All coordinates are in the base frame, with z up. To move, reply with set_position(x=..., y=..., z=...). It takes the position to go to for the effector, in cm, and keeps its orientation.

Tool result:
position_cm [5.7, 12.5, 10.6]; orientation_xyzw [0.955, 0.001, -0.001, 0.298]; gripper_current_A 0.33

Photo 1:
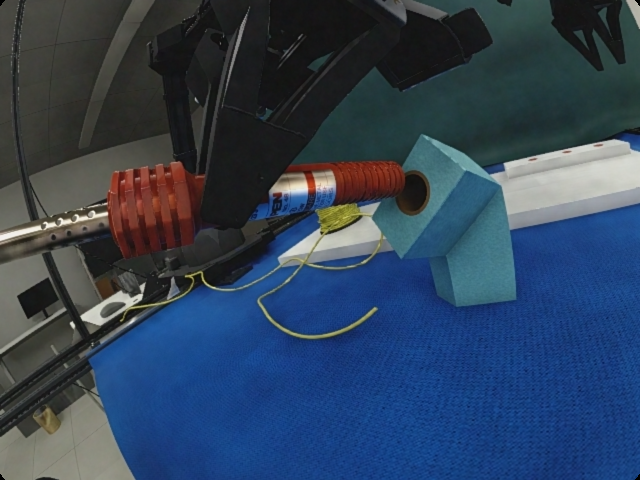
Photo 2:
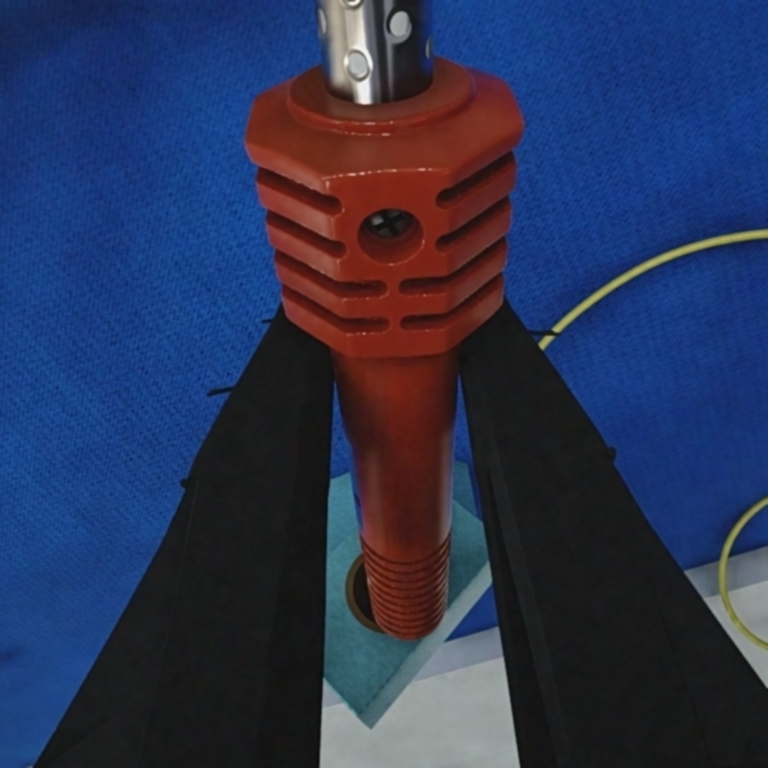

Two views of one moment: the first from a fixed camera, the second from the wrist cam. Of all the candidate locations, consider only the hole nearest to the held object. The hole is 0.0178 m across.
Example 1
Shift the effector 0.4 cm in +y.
set_position(x=5.7, y=12.9, z=10.6)
